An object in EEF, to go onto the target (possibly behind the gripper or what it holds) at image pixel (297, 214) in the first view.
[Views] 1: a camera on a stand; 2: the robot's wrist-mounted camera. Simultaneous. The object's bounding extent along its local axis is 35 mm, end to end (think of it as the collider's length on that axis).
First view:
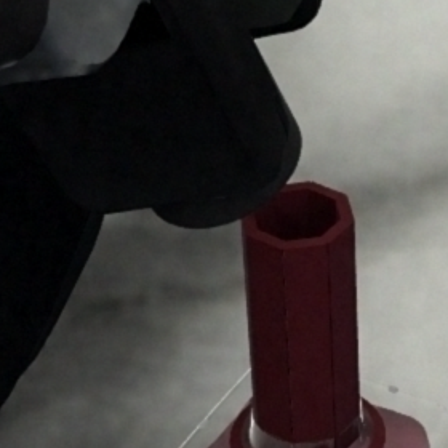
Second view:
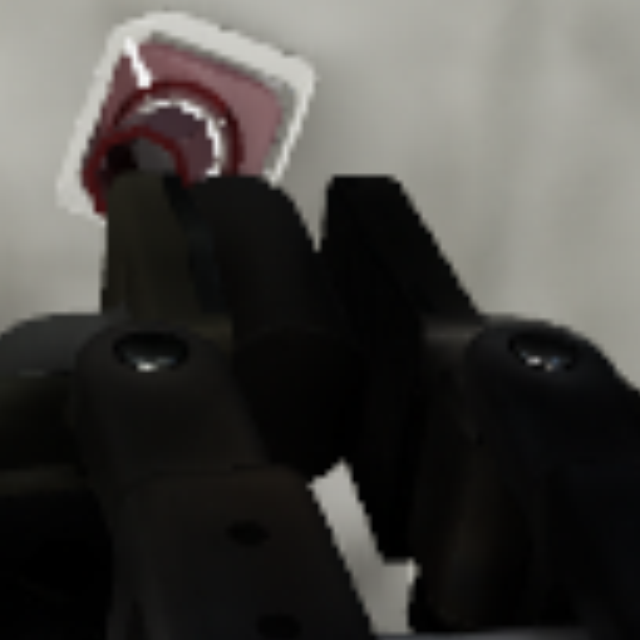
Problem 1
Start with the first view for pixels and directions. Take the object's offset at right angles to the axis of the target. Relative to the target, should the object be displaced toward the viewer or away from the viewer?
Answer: Away from the viewer
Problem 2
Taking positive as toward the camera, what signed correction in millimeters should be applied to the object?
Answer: -10.6 mm
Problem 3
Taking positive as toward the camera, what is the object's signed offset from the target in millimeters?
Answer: +10.6 mm
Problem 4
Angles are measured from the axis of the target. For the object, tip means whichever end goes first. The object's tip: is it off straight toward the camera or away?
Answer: Away, by 11°.
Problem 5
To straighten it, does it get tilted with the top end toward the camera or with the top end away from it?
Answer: Top away
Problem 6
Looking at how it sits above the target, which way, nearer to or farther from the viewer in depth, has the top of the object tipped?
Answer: Toward the viewer
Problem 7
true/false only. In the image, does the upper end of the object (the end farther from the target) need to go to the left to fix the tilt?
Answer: false
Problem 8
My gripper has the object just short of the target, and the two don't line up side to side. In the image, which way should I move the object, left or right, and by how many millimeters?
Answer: Right, 7.3 mm
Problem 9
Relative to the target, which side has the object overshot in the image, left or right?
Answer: Left
